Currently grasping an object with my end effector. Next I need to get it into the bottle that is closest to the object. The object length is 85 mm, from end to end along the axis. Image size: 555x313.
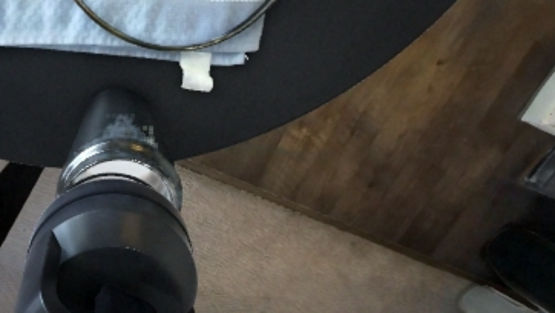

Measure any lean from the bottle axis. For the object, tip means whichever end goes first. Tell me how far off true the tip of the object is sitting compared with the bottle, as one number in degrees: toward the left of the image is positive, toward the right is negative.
2.0°
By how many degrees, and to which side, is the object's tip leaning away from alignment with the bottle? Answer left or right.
2.0 degrees, left
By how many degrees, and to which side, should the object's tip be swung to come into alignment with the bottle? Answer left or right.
2.0 degrees, right
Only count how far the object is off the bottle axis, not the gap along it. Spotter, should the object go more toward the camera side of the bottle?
No
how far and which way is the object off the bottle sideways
5 mm left
